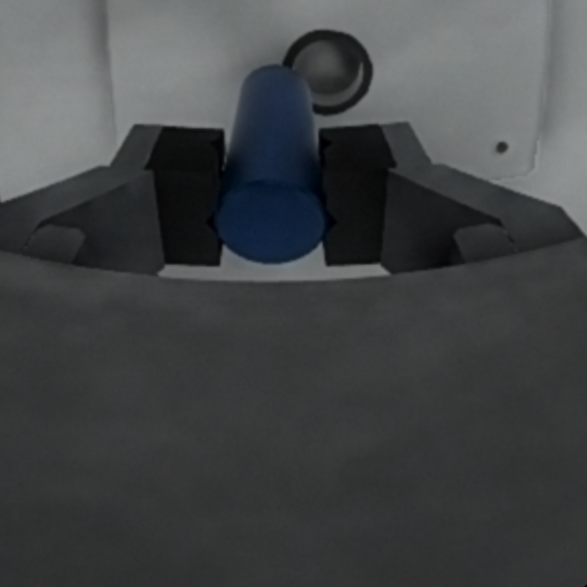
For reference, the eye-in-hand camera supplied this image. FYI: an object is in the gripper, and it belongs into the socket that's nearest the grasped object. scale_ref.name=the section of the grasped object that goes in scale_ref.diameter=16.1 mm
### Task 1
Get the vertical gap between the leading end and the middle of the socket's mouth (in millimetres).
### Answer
8.7
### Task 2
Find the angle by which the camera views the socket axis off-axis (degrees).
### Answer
18
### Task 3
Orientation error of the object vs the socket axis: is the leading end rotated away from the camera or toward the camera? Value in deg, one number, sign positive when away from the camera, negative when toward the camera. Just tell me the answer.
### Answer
-1
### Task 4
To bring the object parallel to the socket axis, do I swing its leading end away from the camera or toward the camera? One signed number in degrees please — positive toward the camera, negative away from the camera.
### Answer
-1
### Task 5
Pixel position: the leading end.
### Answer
[275, 96]
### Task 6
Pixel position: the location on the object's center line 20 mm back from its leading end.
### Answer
[273, 134]
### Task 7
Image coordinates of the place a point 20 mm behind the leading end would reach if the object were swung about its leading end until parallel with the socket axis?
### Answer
[266, 131]
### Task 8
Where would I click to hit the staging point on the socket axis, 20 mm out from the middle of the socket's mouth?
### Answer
[328, 103]
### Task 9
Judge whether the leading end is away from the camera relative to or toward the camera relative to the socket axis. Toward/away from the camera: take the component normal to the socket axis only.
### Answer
away
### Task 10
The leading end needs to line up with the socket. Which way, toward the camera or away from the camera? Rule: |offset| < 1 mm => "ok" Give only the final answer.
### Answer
toward
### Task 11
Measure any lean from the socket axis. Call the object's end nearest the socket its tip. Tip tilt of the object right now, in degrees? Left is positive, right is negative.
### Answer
+4°
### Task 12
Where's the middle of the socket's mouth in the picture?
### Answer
[327, 73]
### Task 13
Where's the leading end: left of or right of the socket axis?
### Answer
left
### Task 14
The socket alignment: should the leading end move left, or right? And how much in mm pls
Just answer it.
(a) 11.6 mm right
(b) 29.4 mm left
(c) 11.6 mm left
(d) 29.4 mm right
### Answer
a
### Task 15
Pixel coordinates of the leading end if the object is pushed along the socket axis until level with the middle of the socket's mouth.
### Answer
[277, 84]
